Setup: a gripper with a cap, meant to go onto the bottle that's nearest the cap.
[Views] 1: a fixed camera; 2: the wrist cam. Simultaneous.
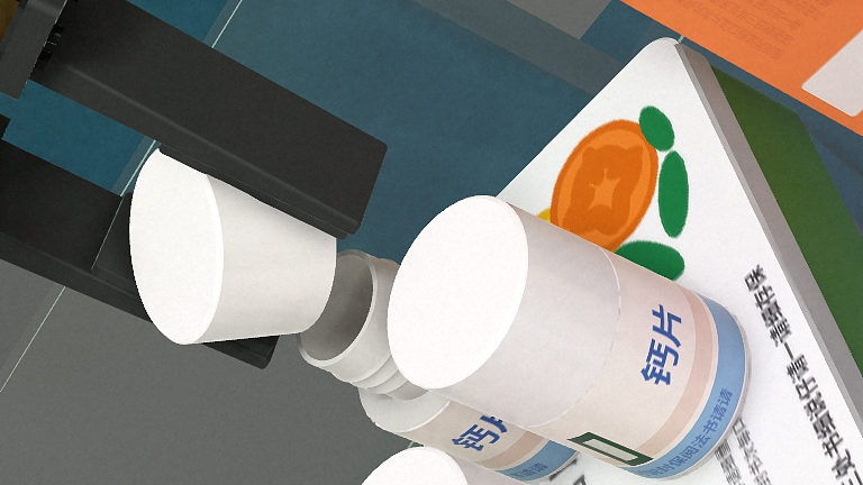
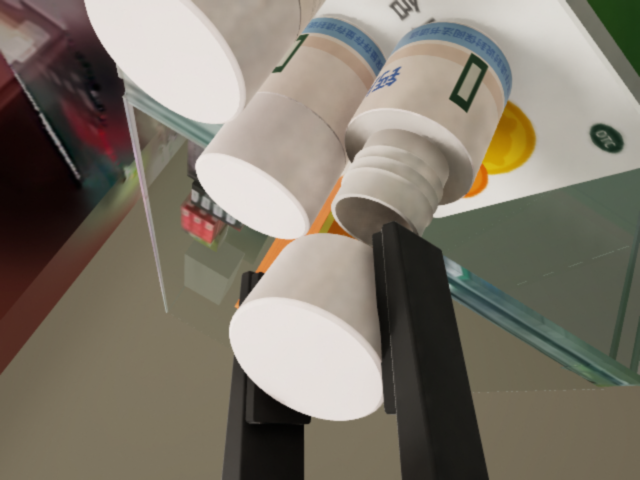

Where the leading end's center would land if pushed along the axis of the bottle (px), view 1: [355, 264]
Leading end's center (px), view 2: [340, 293]
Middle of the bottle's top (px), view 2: [373, 225]

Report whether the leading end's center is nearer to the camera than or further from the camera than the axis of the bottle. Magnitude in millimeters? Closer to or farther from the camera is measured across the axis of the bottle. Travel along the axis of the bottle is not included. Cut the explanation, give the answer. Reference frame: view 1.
0.6 mm nearer

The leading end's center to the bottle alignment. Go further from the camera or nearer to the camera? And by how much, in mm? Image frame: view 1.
0.6 mm further

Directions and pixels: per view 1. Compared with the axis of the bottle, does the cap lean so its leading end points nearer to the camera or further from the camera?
Nearer
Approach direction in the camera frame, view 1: [0.73, 0.33, 0.59]
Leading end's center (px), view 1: [288, 235]
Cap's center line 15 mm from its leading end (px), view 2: [320, 331]
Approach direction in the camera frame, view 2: [0.44, -0.80, 0.41]
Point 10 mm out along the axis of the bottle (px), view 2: [358, 254]
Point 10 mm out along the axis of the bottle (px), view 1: [299, 291]
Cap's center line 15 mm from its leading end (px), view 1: [223, 240]
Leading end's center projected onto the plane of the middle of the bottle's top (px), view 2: [367, 240]

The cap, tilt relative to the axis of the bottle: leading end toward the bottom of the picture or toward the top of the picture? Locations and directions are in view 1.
Up

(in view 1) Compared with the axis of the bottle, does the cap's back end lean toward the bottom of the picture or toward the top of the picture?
Down
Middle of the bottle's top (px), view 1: [335, 307]
